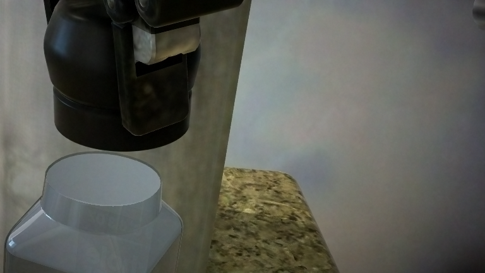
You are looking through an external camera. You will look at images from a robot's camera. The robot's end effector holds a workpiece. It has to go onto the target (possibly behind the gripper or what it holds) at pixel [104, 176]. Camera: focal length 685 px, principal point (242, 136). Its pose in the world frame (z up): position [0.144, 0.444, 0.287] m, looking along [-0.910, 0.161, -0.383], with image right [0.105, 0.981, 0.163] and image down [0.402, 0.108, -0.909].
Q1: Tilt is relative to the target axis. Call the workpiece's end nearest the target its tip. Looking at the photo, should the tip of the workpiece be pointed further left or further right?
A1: It should be pointed further left.
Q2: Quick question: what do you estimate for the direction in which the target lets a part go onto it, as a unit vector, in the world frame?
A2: [0.00, 0.00, -1.00]
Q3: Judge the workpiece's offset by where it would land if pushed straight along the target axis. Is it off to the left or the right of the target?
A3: right
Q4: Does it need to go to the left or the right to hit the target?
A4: left
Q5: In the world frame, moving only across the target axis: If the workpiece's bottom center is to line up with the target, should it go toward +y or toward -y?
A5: -y
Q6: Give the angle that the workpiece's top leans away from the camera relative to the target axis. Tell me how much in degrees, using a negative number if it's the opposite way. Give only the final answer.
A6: -3
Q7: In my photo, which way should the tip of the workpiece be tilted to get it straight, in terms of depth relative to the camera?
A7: Toward the camera
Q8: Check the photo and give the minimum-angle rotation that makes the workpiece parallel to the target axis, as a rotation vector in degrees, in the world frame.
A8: [-4, -3, 0]
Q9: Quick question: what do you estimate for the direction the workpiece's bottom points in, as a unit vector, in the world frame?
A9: [-0.06, 0.07, -1.00]
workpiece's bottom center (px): (123, 121)
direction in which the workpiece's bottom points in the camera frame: [-0.10, 0.89, 0.44]
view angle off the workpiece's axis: 64°
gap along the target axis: 22 mm
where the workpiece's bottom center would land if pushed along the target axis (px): (117, 176)
